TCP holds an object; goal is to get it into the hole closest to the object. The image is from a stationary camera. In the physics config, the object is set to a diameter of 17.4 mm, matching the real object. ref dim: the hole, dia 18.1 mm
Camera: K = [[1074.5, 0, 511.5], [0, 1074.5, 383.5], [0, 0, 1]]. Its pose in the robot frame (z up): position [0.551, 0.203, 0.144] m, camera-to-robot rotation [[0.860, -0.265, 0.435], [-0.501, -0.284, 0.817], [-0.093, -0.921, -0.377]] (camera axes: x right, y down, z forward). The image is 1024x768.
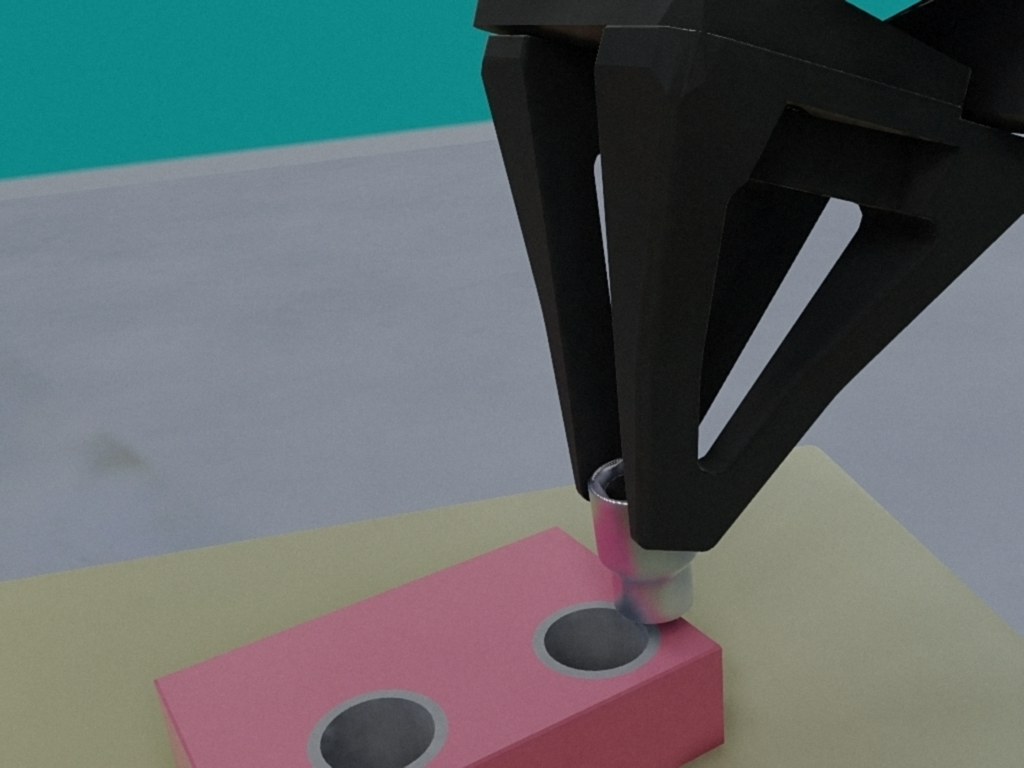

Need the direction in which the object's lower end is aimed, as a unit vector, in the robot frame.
[0.07, 0.00, -1.00]
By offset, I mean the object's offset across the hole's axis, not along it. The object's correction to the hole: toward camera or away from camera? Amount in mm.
Toward camera, 5.5 mm.
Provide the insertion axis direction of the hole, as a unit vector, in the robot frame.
[0.00, 0.00, -1.00]
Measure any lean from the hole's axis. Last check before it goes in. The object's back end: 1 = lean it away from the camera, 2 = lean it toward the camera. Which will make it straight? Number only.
1
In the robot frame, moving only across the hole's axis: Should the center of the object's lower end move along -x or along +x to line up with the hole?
-x
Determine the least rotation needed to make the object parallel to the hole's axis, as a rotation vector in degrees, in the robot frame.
[0, 4, 0]
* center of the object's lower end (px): (654, 599)
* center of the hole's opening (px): (596, 637)
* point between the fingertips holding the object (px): (640, 524)
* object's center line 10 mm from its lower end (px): (648, 551)
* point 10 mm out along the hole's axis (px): (592, 588)
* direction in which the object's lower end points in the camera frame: [0.15, 0.90, 0.40]
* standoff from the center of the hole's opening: 3.6 mm
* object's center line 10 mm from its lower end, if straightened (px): (651, 550)
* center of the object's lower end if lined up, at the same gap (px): (594, 620)
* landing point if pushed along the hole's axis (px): (655, 616)
